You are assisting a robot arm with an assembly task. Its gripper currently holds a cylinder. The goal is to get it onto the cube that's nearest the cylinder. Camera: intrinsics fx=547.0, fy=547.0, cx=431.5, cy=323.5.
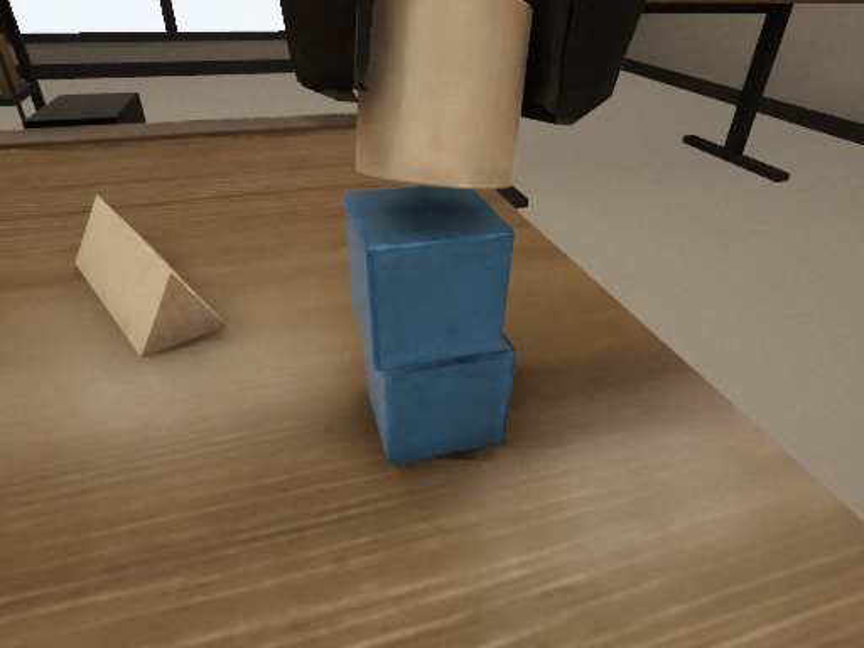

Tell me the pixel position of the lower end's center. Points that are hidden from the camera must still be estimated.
[434, 178]

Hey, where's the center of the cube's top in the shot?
[424, 210]

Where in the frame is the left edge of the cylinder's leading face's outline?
[355, 172]

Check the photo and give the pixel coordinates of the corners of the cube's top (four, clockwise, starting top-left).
[341, 191], [468, 181], [519, 232], [365, 248]

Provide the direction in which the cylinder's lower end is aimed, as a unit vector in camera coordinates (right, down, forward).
[-0.08, 0.94, 0.34]

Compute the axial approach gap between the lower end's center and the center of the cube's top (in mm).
7.7 mm

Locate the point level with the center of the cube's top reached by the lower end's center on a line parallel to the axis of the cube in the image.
[432, 217]

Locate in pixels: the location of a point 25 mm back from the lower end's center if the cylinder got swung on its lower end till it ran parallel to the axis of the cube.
[438, 28]

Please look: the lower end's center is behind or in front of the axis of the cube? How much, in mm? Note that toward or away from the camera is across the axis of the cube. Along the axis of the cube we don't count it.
in front, 3.4 mm

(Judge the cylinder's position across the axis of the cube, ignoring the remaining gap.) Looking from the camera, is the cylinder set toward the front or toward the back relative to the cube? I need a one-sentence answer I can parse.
It is set toward the front.

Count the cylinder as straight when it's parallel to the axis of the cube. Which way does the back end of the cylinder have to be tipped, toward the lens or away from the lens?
Toward the lens

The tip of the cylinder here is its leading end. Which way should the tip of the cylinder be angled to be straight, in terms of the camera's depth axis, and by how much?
Away from the camera, 14°

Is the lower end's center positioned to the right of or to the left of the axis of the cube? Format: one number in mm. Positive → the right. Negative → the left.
1.8

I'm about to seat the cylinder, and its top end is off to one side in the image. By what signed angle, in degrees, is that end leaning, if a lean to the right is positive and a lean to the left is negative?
3°
